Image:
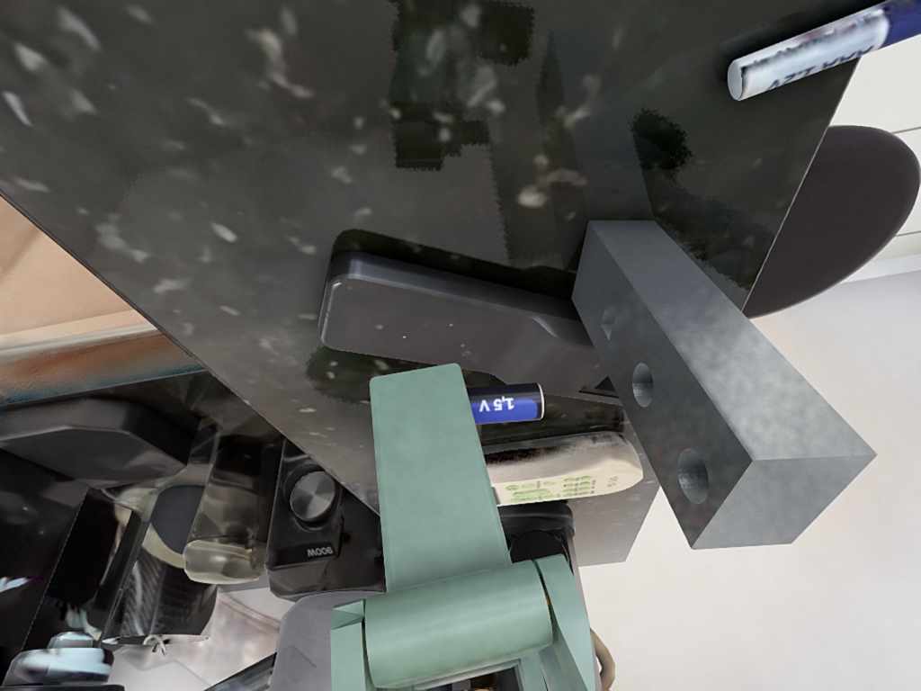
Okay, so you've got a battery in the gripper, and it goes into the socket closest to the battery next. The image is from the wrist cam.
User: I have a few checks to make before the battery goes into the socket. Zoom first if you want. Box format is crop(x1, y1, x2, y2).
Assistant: crop(420, 270, 700, 550)
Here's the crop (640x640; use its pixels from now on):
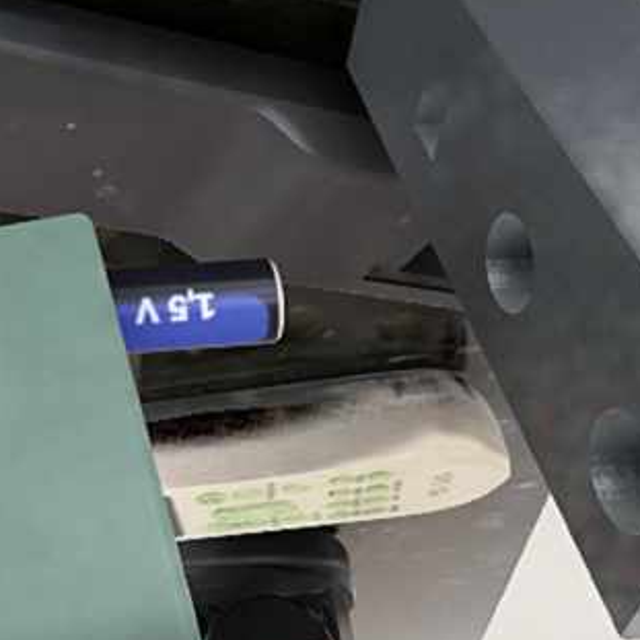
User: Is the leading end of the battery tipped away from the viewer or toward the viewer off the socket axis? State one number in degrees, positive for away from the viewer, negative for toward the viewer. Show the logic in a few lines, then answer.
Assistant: If it were straight, the battery would be seen about 76° from end-on
It's seen about 78° from end-on
Its rear end leans 78 - 76 = 2° away from the viewer, so its leading end points toward the viewer
Final answer: -2
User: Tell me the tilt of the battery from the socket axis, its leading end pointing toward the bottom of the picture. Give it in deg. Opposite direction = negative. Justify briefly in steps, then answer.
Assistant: Leading end at (276, 299)
10 mm back along its center line: (195, 305)
If it were straight, that would be at (195, 302)
The difference has a component of 3.5 px toward the bottom of the picture
At about 8.34 px/mm, that's 3.5 / 8.34 = 0.4 mm
Its rear end leans asin(0.4 / 10) = 2° that way, so its leading end points toward the top of the picture
Final answer: -2
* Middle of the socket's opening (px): (508, 263)
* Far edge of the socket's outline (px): (486, 264)
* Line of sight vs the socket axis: 64 degrees
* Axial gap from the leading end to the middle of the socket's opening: 28.8 mm
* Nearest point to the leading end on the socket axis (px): (278, 269)
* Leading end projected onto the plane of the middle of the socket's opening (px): (505, 292)
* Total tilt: 4 degrees
